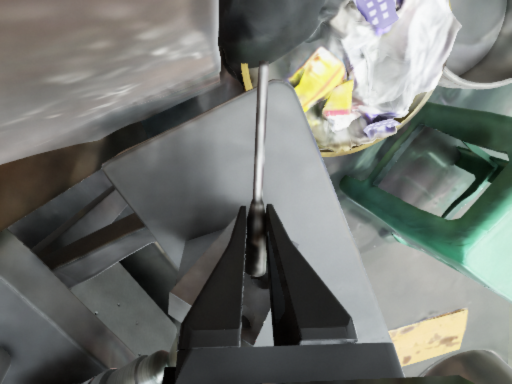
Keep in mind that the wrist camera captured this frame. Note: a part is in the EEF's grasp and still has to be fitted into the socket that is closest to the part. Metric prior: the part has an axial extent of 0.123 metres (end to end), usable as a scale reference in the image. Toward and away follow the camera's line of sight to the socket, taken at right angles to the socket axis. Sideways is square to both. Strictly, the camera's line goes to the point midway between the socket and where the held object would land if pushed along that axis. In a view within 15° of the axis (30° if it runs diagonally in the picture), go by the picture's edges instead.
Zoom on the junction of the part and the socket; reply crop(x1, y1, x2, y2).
crop(210, 200, 320, 310)
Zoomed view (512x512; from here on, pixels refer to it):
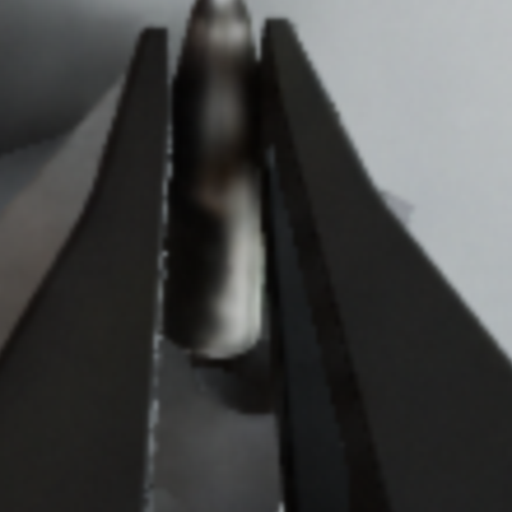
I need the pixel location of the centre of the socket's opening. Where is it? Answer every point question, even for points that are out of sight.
(241, 368)
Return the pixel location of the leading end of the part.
(206, 330)
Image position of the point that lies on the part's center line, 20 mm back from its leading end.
(212, 202)
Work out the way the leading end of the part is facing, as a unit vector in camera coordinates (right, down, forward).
[-0.05, 0.96, 0.29]
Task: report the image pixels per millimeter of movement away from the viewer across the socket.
6.1
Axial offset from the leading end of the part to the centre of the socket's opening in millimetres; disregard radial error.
3.6 mm
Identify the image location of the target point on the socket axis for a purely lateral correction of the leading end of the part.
(247, 354)
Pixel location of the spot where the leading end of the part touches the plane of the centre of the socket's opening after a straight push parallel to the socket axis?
(200, 345)
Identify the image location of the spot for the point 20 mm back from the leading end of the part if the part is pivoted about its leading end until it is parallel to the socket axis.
(241, 241)
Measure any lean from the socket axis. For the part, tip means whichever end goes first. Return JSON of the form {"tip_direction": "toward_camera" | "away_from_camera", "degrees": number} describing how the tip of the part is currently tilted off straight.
{"tip_direction": "toward_camera", "degrees": 16.9}
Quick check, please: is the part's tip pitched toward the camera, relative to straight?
Yes
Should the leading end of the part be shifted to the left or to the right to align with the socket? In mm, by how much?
6.6 mm right
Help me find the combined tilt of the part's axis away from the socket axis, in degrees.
23.6
